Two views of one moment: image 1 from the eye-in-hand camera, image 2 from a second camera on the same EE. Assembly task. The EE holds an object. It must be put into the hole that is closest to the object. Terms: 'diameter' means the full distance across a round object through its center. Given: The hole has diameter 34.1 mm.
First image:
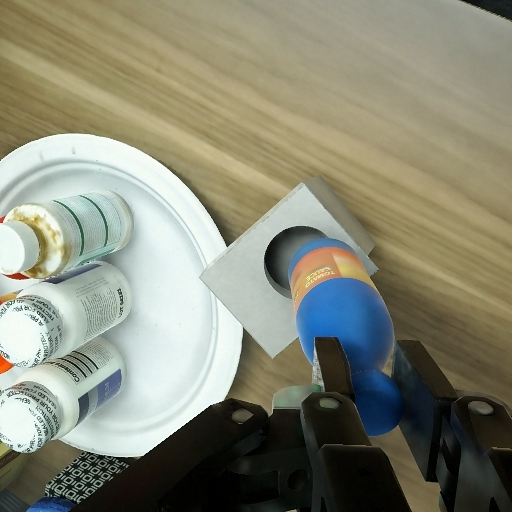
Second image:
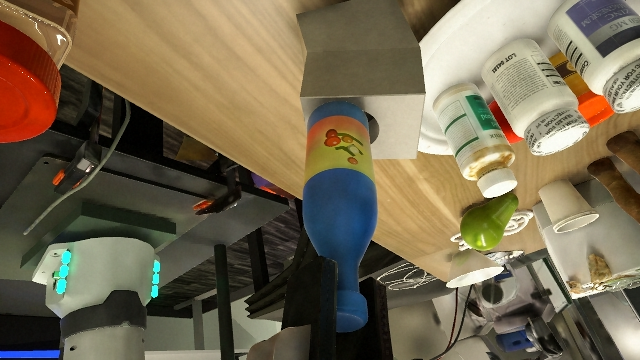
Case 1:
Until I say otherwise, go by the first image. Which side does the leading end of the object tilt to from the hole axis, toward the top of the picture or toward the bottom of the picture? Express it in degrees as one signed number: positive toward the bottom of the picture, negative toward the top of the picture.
-10

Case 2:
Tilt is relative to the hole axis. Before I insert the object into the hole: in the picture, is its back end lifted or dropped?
Dropped

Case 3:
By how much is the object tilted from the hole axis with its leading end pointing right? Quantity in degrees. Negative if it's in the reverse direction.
-2

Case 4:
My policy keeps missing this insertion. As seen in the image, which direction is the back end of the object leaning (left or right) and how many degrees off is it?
Right, 2 degrees

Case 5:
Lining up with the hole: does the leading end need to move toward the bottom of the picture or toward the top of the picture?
Up

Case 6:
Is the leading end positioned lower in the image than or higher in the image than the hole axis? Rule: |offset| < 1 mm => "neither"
Lower
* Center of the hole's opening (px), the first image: (301, 263)
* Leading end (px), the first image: (325, 272)
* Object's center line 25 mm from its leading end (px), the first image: (332, 293)
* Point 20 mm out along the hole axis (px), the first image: (303, 271)
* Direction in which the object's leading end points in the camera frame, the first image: [-0.01, -0.31, 0.95]
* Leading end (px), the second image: (337, 125)
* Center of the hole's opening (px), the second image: (349, 130)
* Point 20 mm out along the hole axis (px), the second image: (347, 158)
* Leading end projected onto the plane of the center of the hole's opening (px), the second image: (338, 118)
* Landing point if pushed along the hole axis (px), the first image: (324, 270)

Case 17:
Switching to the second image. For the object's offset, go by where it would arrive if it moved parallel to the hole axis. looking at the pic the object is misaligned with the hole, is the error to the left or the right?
to the left

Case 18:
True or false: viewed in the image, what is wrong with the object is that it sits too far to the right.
False
